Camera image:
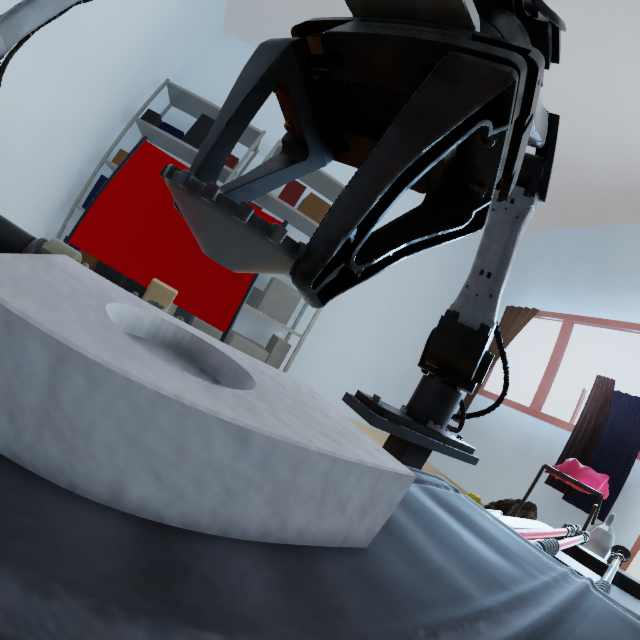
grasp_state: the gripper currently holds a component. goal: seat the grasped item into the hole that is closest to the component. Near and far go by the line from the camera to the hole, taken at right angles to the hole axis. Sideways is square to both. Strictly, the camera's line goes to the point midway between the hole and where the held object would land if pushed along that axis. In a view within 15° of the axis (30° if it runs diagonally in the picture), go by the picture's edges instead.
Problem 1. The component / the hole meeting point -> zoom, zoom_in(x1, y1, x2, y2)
zoom_in(0, 190, 320, 510)
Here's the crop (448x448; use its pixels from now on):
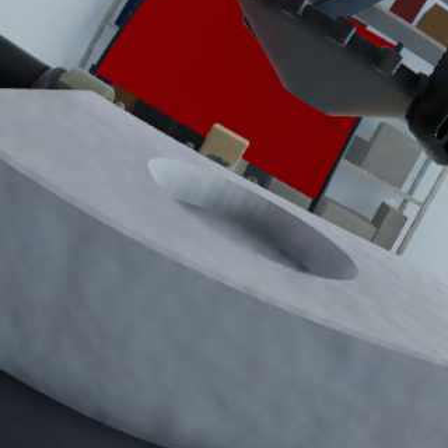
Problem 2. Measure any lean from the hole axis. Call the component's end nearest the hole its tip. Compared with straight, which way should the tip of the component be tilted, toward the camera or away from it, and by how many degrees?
Toward the camera, 8.9°
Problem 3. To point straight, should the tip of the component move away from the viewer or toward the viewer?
toward
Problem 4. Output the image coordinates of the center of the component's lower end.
x=308, y=101
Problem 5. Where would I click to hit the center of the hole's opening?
x=255, y=215
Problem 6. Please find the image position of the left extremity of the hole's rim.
x=155, y=158
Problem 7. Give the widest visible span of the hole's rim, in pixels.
237 px
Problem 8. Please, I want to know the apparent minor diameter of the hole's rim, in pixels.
54 px
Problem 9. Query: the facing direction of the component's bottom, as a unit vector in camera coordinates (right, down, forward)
[-0.54, 0.84, 0.08]
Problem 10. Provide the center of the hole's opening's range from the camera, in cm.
9.1 cm
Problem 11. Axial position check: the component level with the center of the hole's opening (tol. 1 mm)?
no
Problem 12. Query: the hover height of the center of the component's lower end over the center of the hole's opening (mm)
25 mm
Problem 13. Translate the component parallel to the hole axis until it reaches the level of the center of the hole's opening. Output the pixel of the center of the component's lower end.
x=248, y=210
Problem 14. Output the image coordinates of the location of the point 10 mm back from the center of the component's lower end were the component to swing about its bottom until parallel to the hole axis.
x=334, y=58
